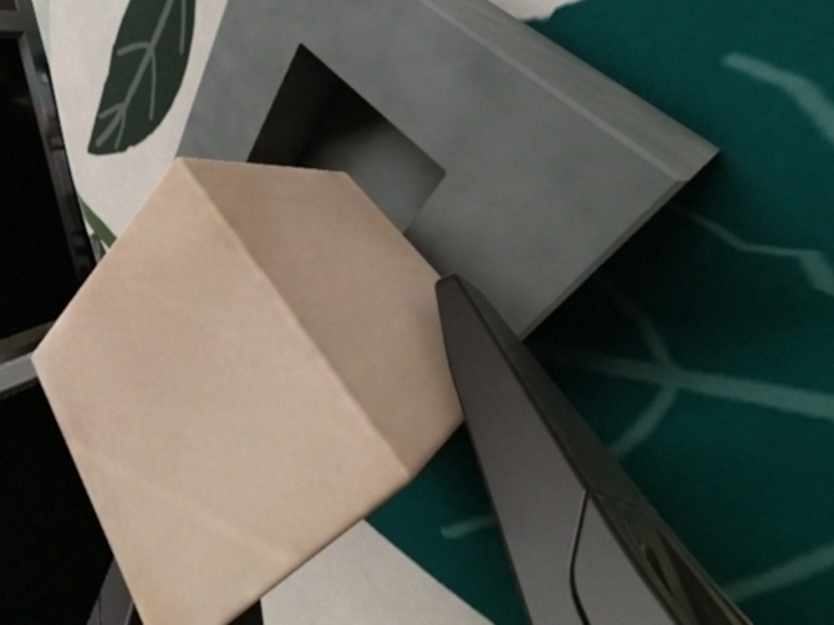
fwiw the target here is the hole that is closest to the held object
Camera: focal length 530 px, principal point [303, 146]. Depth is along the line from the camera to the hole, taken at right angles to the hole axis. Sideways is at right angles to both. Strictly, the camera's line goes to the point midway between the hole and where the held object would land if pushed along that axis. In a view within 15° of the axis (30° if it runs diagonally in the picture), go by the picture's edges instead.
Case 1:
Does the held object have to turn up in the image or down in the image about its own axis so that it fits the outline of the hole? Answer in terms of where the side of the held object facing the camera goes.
Up
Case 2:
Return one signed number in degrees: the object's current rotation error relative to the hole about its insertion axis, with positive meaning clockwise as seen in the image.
2.9
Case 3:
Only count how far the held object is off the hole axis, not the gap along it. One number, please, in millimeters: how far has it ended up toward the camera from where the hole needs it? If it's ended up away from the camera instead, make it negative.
+4.0 mm
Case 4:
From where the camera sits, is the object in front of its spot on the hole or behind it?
in front
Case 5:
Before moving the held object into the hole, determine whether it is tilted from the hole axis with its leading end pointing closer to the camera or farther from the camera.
Farther
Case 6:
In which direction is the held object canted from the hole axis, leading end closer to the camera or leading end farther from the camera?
Farther
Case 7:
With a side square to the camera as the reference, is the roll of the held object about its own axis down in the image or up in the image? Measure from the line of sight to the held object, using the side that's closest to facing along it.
Up
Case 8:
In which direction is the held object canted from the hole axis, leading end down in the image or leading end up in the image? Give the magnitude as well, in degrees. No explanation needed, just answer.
Down, 6.4 degrees
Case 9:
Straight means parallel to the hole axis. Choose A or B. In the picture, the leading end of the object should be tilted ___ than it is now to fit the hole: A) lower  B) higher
B
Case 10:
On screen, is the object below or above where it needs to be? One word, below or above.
below
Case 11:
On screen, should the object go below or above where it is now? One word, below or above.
above
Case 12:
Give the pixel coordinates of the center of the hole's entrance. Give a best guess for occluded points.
[322, 178]
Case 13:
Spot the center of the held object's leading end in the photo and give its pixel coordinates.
[346, 329]
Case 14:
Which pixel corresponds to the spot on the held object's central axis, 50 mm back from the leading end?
[173, 406]
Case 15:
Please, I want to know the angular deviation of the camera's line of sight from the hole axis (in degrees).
43.9 degrees
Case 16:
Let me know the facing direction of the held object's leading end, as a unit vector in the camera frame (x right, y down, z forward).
[0.55, 0.08, 0.83]
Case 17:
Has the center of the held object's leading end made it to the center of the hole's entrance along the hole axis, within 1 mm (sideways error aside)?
No
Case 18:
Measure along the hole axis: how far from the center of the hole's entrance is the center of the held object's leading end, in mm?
15.4 mm
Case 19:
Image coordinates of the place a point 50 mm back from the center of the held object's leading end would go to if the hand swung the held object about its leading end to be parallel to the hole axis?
[133, 456]
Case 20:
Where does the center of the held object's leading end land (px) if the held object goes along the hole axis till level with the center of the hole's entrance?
[388, 305]
